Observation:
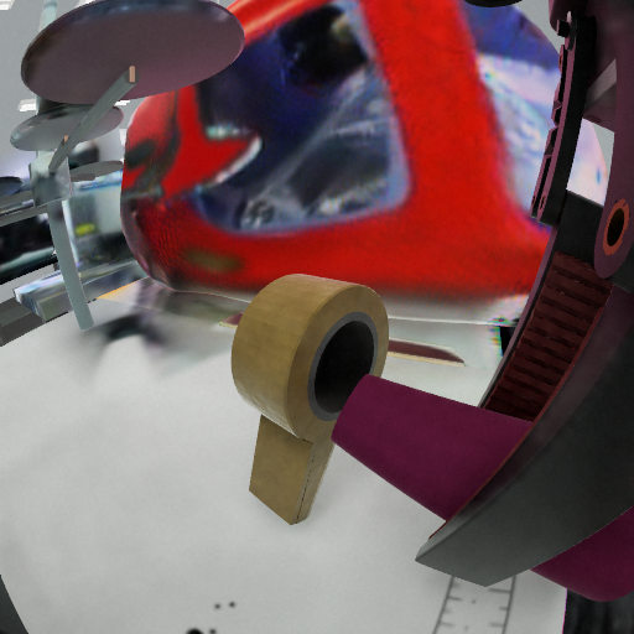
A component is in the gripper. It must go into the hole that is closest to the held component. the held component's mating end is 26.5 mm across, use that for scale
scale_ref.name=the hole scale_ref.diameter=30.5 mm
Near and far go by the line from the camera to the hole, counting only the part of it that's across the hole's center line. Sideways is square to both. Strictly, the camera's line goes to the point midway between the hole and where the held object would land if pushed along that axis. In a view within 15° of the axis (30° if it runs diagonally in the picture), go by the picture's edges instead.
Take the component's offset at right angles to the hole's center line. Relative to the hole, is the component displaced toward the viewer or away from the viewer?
Toward the viewer
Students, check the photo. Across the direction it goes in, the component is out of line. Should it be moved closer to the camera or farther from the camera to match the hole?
Farther
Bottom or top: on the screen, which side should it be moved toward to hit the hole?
top
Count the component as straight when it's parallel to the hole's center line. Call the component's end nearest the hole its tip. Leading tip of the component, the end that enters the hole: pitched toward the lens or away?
Toward the lens
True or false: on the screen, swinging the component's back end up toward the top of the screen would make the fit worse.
False
